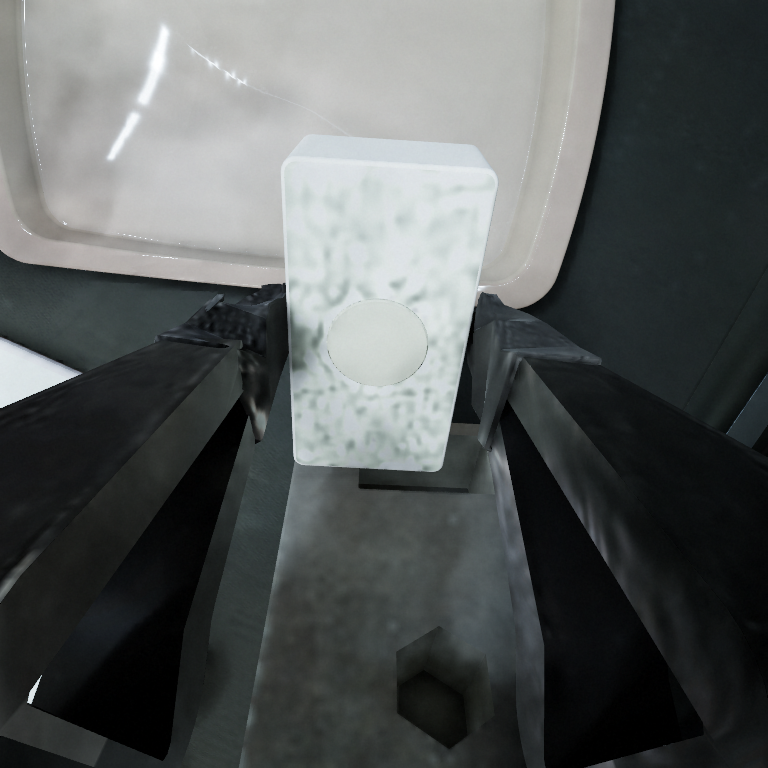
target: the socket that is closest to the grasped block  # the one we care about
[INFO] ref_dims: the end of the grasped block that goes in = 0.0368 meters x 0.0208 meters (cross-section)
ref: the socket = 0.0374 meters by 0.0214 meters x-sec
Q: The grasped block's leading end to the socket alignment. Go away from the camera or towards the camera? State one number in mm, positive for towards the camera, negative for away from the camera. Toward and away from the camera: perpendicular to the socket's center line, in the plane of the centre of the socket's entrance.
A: -5.0
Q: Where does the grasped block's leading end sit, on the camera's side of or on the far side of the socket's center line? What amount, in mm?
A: camera's side, 5.0 mm
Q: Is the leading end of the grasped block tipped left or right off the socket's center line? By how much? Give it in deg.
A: right, 1°
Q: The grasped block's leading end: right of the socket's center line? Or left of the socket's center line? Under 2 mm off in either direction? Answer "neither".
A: left
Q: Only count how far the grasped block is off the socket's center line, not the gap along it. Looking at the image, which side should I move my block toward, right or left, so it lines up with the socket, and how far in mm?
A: Right, 15.9 mm
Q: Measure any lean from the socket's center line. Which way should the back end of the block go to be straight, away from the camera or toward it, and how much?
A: Toward the camera, 4 degrees.
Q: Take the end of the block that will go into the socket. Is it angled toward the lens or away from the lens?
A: Toward the lens
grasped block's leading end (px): (369,440)
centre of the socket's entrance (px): (425,460)
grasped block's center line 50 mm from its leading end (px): (380,260)
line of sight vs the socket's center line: 41°
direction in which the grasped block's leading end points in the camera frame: [-0.06, 0.80, 0.60]
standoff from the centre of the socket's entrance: 10.6 mm
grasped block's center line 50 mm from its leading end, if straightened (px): (382,268)
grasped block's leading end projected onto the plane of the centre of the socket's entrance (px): (367,466)
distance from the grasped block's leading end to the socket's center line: 16.6 mm
